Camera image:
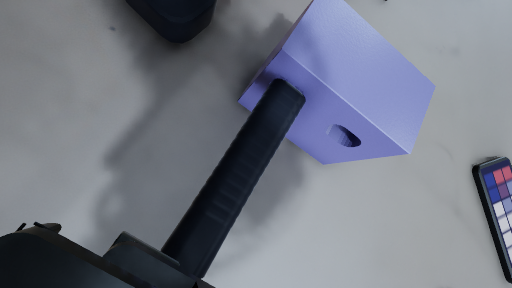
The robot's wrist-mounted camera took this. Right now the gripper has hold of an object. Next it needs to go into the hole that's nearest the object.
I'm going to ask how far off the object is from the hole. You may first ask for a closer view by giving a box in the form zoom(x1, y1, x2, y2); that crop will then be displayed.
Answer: zoom(190, 20, 370, 200)
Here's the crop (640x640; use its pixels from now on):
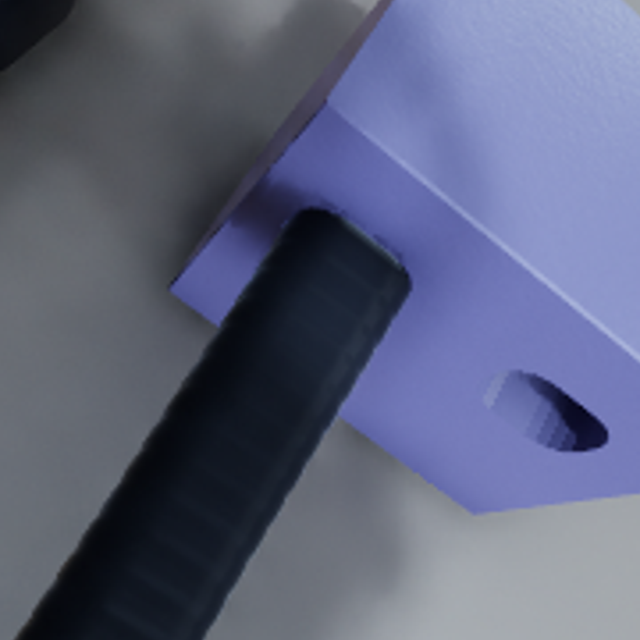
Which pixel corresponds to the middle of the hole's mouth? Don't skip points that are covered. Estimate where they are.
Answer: [345, 260]
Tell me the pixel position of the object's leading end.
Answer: [349, 254]
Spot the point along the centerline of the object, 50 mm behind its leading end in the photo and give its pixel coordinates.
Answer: [229, 449]
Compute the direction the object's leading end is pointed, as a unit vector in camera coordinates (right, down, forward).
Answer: [0.50, -0.80, 0.33]
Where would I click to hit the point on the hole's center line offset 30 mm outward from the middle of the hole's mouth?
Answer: [276, 371]
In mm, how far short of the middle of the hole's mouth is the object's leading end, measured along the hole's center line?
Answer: 0.6 mm
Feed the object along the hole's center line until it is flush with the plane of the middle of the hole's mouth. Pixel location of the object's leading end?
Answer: [350, 252]
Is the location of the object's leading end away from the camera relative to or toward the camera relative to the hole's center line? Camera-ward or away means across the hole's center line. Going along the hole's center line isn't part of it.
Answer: toward
